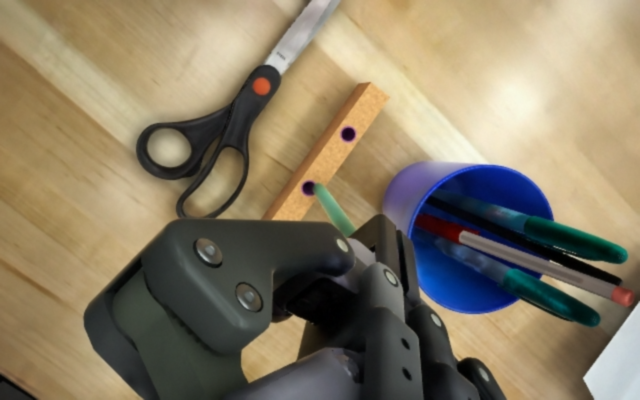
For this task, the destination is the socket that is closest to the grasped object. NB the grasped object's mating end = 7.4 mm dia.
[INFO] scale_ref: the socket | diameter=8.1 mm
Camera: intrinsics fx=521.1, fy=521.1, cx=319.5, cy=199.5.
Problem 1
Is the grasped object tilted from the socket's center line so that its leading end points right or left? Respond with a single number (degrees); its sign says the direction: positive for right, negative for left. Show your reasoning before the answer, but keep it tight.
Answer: Leading end at (318, 188)
50 mm back along its center line: (330, 205)
If it were straight, that would be at (329, 205)
The difference has a component of 0.7 px right
At about 1.96 px/mm, that's 0.7 / 1.96 = 0.4 mm
Its tail end leans asin(0.4 / 50) = 0° that way
Answer: 0

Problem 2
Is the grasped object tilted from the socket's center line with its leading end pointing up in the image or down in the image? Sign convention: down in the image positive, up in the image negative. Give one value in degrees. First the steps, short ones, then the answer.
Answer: Leading end at (318, 188)
50 mm back along its center line: (330, 205)
If it were straight, that would be at (329, 205)
The difference has a component of 0.5 px down in the image
At about 1.93 px/mm, that's 0.5 / 1.93 = 0.3 mm
Its tail end leans asin(0.3 / 50) = 0° that way
Answer: 0

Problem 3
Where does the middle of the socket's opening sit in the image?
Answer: (309, 188)

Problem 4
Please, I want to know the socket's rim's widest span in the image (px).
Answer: 13 px

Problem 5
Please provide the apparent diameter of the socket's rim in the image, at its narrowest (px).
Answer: 13 px

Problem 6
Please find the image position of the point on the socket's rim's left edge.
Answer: (302, 188)

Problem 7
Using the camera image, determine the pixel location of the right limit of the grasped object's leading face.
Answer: (324, 188)

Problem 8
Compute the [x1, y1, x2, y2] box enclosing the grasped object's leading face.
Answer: [312, 182, 324, 194]

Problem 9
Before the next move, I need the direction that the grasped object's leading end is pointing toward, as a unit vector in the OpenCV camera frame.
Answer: [-0.13, -0.20, 0.97]

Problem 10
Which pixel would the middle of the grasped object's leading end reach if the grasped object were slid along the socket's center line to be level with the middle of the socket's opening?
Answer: (317, 187)
